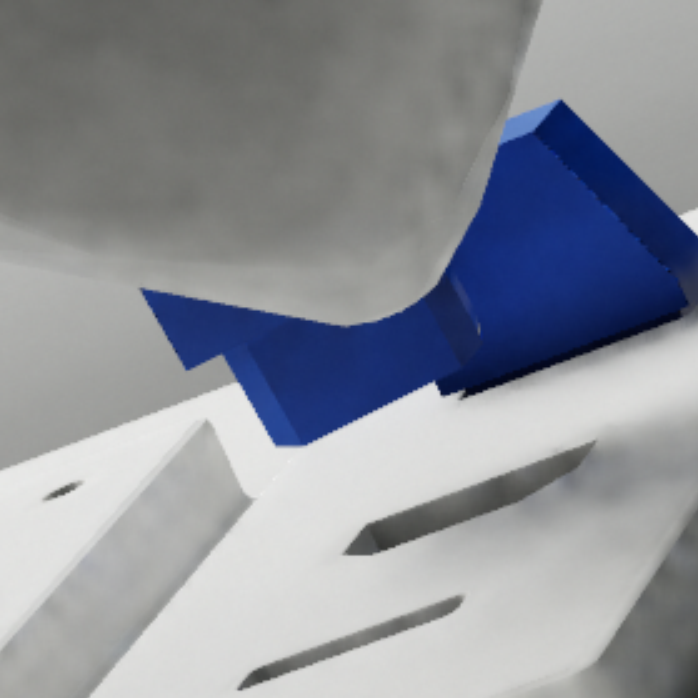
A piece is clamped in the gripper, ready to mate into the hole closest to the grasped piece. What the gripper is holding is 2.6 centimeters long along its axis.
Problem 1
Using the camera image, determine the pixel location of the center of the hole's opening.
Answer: (467, 501)
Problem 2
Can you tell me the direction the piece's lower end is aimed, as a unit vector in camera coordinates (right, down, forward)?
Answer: [0.42, 0.81, 0.41]
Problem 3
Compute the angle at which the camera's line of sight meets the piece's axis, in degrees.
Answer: 65°
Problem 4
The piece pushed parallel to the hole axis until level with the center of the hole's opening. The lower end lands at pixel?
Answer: (428, 497)
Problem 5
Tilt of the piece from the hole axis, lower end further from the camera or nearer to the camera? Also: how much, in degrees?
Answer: Further, 15°
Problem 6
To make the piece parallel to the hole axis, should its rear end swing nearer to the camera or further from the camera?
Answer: Further
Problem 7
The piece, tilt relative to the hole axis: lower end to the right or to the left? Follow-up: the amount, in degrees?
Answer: Right, 4°
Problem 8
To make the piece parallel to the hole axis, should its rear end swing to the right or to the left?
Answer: Right
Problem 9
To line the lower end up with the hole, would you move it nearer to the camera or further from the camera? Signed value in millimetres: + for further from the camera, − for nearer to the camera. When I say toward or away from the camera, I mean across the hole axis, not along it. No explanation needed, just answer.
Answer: -6.8
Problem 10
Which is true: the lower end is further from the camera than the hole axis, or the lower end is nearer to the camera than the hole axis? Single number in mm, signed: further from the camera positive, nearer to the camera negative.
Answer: 6.8
